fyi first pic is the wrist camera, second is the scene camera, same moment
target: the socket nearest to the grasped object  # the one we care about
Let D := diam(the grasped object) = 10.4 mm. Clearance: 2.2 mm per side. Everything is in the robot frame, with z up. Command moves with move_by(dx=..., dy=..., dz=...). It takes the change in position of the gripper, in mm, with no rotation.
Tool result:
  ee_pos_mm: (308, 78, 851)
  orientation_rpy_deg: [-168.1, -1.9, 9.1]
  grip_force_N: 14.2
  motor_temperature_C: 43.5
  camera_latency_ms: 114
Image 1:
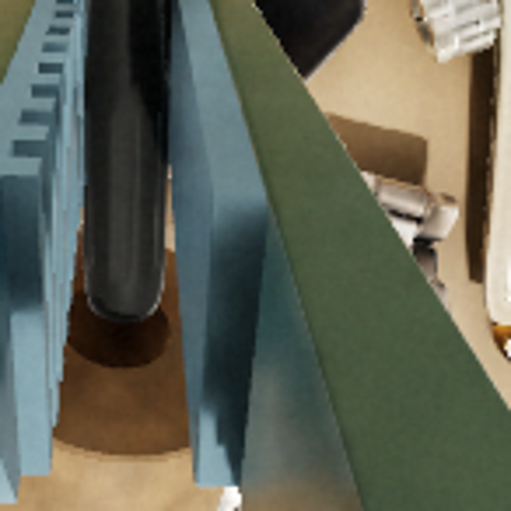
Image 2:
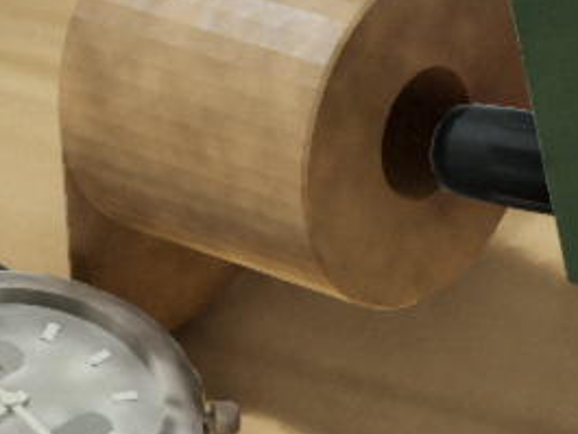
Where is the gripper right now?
(308, 78, 851)
